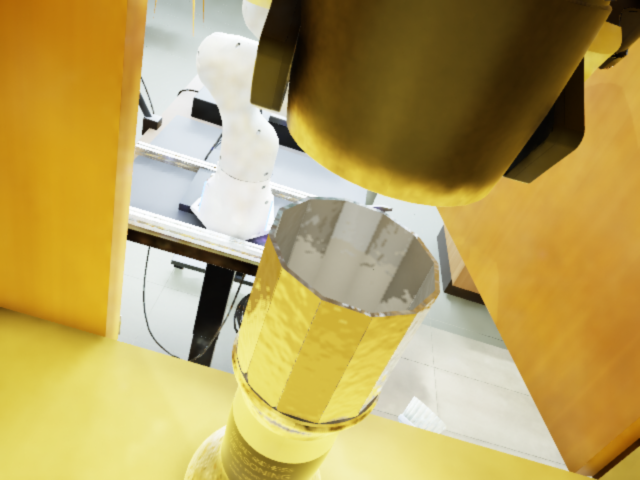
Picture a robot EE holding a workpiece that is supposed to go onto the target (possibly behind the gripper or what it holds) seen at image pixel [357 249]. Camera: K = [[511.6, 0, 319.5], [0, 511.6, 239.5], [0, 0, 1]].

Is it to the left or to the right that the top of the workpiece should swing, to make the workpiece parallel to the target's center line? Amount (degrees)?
Right, 1.3°
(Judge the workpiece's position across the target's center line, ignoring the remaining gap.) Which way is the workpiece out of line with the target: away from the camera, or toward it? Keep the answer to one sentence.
It is out of line toward the camera.
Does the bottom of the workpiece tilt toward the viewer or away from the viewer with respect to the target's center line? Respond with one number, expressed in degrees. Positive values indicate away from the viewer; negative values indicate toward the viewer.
-0.1
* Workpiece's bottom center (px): (389,146)
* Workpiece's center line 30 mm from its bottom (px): (439,18)
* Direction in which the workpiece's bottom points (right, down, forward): [-0.27, 0.77, 0.58]
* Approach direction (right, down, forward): [-0.29, 0.76, 0.58]
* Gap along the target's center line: 32 mm
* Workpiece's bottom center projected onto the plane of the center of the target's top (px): (346,248)
